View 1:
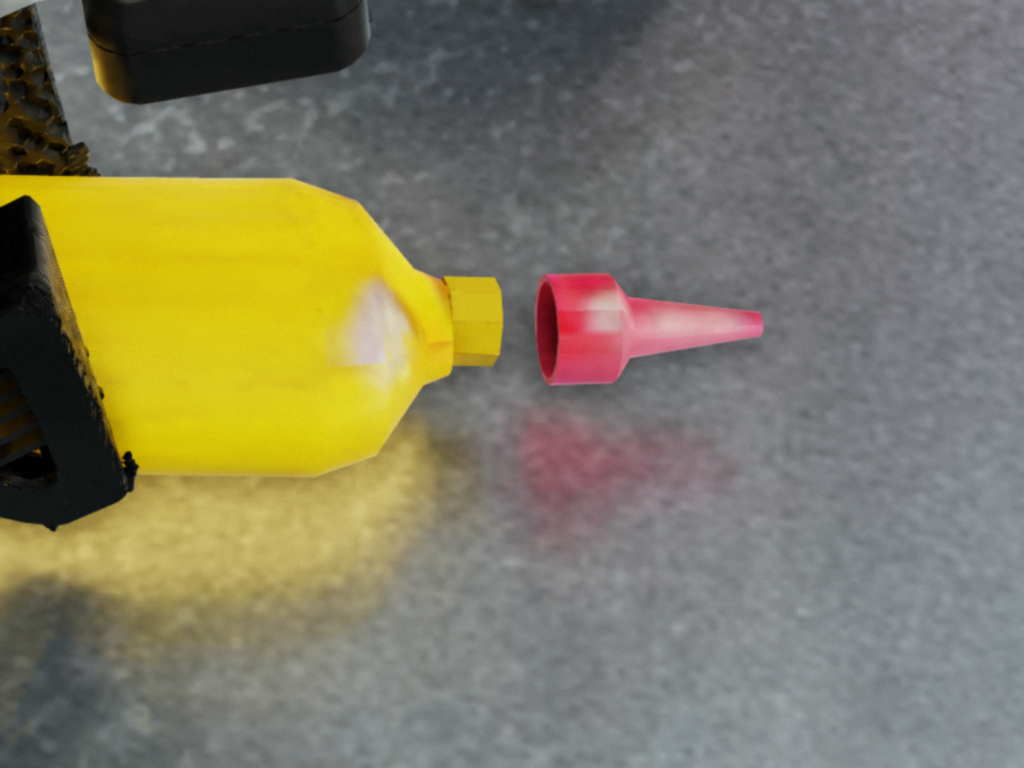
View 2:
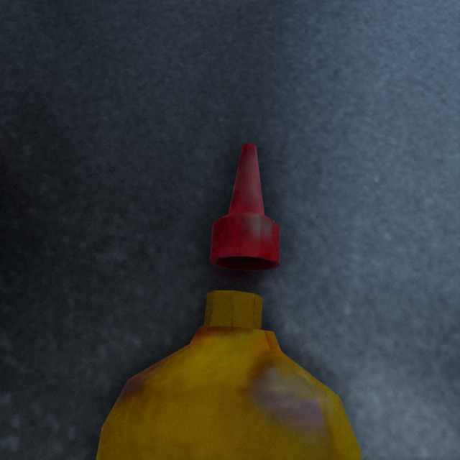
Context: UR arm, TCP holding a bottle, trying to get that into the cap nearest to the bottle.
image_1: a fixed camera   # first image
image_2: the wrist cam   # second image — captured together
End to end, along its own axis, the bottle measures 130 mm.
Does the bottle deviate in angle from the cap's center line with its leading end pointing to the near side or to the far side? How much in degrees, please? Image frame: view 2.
3° to the far side

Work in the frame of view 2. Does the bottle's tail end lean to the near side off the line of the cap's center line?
Yes

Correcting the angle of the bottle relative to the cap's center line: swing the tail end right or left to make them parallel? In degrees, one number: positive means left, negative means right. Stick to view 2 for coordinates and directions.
-1

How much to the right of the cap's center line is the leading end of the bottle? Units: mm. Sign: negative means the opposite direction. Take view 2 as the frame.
-2

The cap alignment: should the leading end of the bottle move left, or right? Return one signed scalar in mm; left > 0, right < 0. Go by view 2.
-2
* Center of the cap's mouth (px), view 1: [548, 330]
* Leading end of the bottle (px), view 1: [493, 321]
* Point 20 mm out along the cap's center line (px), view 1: [434, 332]
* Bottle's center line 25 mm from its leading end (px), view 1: [351, 319]
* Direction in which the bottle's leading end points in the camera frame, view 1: [0.98, 0.02, 0.22]
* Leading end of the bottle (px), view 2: [234, 295]
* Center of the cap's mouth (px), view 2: [244, 263]
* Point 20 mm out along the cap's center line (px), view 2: [240, 336]
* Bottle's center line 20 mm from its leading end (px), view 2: [228, 373]
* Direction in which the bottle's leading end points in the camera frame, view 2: [0.08, -0.93, 0.35]
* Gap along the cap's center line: 9 mm
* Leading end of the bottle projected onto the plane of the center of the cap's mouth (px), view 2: [236, 262]
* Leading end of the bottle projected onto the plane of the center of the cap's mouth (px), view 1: [546, 320]

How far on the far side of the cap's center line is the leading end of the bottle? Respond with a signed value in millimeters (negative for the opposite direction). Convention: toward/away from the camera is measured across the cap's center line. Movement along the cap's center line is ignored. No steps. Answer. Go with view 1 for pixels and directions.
2

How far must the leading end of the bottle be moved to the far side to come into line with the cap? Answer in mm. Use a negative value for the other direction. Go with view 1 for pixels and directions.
-2
